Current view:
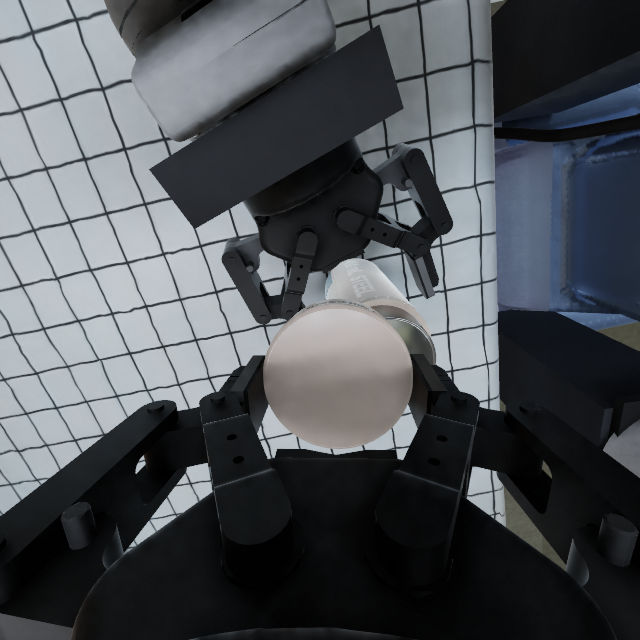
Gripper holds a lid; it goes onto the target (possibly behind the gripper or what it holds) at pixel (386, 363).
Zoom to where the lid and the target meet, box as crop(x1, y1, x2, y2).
crop(140, 190, 510, 560)
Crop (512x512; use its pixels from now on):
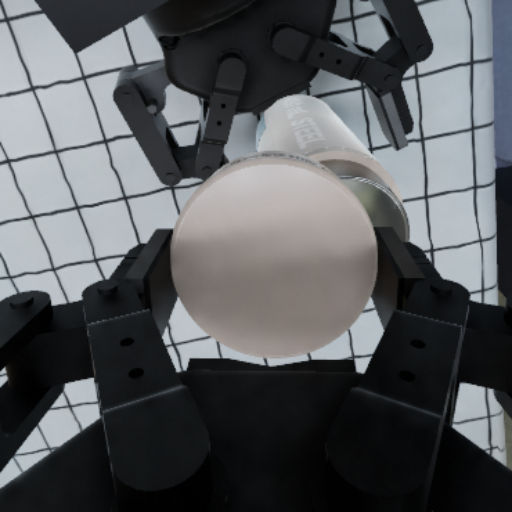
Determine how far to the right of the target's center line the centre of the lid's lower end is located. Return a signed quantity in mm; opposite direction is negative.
-24.2
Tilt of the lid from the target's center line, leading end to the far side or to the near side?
Far side
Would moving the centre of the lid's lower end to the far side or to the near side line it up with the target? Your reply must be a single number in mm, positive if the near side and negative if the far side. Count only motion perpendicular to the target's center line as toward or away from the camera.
-16.3
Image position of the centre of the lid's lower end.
x=273, y=238
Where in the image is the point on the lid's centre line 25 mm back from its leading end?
x=272, y=260
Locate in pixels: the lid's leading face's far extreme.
x=295, y=319
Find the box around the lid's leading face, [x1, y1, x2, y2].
[186, 151, 362, 321]
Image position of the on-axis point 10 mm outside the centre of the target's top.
x=345, y=252
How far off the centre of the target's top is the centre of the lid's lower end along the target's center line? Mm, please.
15.7 mm
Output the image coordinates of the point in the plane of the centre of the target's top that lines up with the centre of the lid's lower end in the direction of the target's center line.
x=271, y=219
